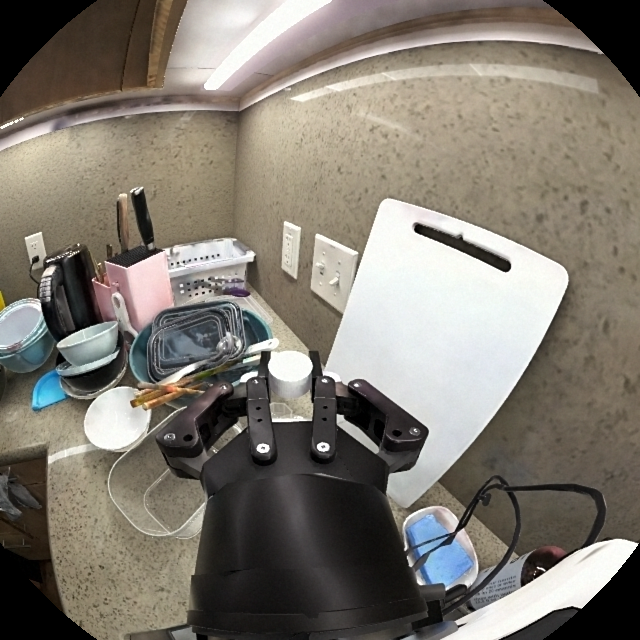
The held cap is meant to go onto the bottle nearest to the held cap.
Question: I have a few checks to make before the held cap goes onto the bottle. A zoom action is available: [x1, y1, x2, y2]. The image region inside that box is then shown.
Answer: [240, 340, 340, 440]
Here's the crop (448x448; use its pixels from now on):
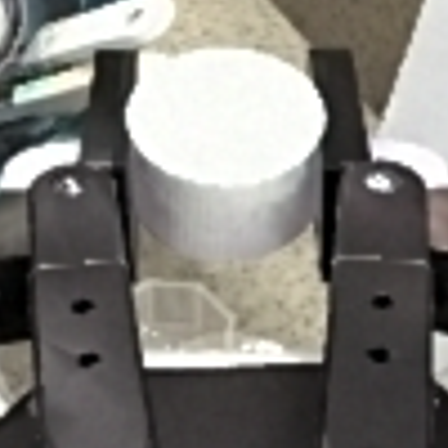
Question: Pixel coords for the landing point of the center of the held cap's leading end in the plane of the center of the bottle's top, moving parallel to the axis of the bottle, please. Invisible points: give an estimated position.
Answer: x=220, y=321
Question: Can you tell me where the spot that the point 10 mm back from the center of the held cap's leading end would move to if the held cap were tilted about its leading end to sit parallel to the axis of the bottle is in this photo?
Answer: x=227, y=143
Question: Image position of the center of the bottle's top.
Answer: x=167, y=330
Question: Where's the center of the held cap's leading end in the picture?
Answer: x=225, y=188
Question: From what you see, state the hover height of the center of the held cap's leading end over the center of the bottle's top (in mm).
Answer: 34.6
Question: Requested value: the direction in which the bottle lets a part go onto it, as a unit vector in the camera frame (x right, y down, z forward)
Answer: [-0.10, 0.84, 0.53]
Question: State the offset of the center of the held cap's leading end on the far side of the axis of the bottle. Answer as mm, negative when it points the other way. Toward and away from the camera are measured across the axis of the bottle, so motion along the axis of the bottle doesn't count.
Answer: 2.3
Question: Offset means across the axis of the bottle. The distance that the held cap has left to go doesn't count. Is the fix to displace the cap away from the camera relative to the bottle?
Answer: No
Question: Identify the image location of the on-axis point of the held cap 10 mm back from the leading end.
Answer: x=225, y=144
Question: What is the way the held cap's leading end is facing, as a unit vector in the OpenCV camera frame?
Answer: [-0.07, 0.83, 0.56]
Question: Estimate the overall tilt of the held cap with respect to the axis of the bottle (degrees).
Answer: 2
